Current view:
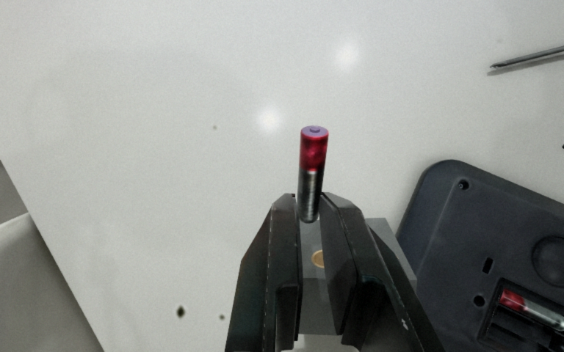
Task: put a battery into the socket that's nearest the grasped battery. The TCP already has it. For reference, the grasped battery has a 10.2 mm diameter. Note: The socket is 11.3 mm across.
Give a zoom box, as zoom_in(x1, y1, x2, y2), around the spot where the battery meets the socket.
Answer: zoom_in(200, 110, 370, 280)
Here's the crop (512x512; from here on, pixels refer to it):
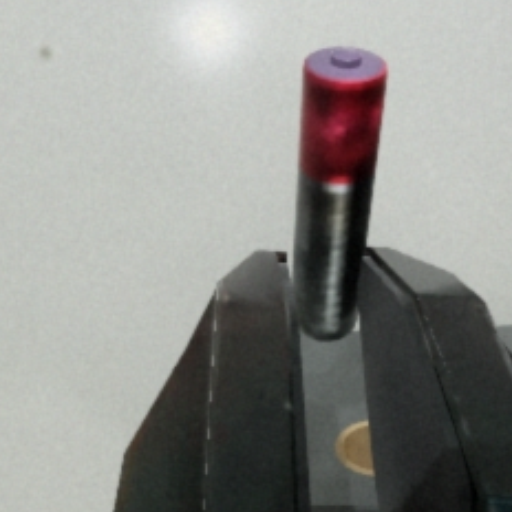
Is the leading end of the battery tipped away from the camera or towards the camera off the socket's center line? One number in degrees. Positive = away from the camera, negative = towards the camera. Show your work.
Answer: If it were straight, the battery would be seen about 60° from end-on
It's seen about 45° from end-on
Its back end leans 60 - 45 = 15° towards the camera, so its leading end points away from the camera
=> 15
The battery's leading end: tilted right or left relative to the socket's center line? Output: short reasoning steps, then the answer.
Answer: Leading end at x=323, y=320
30 mm back along its center line: x=337, y=155
If it were straight, that would be at x=305, y=132
The difference has a component of 30.5 px right
At about 7.42 px/mm, that's 30.5 / 7.42 = 4.1 mm
Its back end leans asin(4.1 / 30) = 8° that way, so its leading end points left
=> left
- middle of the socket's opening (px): x=377, y=446
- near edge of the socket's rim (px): x=379, y=470
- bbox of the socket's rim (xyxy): [342, 424, 411, 470]
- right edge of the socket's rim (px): x=411, y=445
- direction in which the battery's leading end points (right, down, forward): [0.00, 0.81, 0.58]
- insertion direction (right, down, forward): [0.12, 0.93, 0.34]
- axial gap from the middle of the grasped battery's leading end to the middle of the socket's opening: 25.0 mm
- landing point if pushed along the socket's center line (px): x=335, y=452
